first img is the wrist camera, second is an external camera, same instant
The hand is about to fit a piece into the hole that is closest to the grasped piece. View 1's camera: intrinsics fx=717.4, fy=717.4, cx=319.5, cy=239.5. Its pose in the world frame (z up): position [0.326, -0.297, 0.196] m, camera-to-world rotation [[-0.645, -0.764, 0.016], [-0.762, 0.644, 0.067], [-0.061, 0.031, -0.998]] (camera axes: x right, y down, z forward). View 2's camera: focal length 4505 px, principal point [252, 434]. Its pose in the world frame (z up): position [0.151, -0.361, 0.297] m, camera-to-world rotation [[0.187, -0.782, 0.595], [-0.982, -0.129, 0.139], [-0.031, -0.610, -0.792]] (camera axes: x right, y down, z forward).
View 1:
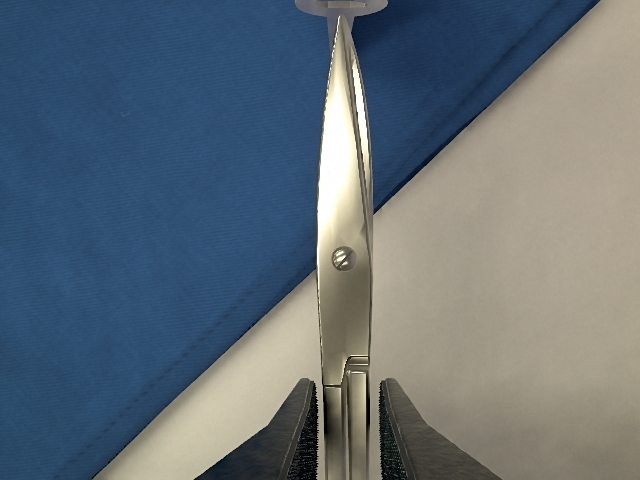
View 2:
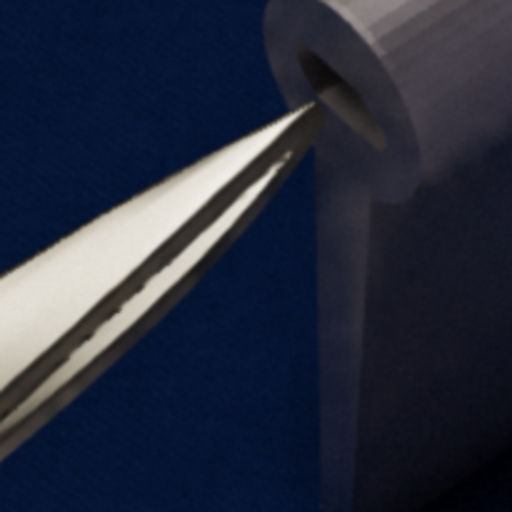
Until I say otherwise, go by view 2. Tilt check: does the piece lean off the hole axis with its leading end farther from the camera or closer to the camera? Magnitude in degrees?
closer, 7°

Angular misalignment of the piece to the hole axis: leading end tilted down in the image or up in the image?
up

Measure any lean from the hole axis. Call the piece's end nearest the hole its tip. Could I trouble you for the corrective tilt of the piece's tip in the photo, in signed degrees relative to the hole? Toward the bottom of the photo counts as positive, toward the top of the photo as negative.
+5°

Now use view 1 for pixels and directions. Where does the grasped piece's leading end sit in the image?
[341, 13]

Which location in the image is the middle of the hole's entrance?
[341, 4]

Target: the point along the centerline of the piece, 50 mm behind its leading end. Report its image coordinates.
[345, 271]

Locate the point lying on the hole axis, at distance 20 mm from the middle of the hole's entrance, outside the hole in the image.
[342, 110]

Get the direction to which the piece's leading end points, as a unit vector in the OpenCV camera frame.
[-0.02, -0.98, -0.18]

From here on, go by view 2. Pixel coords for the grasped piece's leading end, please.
[322, 110]

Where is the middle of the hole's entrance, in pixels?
[341, 97]

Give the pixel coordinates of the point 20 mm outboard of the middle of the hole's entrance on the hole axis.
[119, 238]

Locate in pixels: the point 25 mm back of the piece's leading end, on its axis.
[50, 321]

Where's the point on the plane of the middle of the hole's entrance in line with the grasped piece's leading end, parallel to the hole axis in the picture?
[341, 98]

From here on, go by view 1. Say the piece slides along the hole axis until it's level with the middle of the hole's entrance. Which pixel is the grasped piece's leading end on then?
[341, 4]
